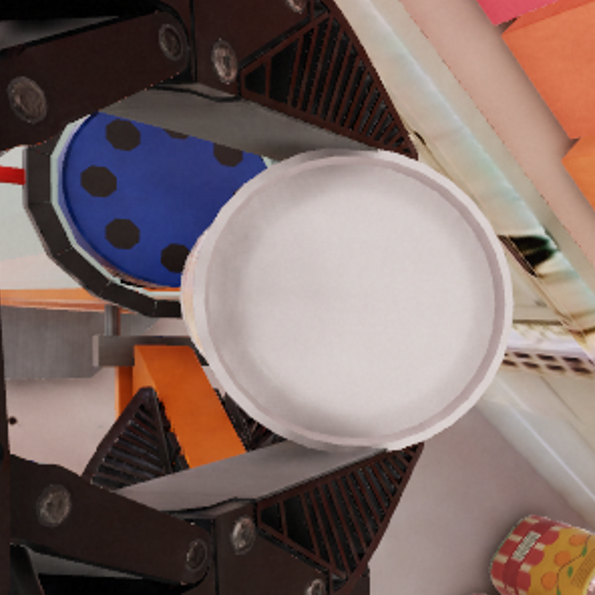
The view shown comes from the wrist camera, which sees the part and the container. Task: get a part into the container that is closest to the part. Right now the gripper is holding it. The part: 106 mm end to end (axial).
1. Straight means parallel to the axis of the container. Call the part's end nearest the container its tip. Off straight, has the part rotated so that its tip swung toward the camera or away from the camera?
Away from the camera

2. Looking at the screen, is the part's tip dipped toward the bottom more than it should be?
Yes

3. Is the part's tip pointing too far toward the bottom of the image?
Yes

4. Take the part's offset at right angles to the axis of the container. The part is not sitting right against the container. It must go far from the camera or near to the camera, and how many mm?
Near to the camera, by 16.4 mm.

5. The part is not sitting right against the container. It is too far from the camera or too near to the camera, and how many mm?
Too far from the camera, by 16.4 mm.

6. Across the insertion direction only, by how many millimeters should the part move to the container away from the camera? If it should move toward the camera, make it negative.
-16.4 mm

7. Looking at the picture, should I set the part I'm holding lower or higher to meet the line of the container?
higher

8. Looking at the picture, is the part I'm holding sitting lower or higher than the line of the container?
lower

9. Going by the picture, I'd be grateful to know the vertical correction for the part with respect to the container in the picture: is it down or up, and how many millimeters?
Up, 35.3 mm
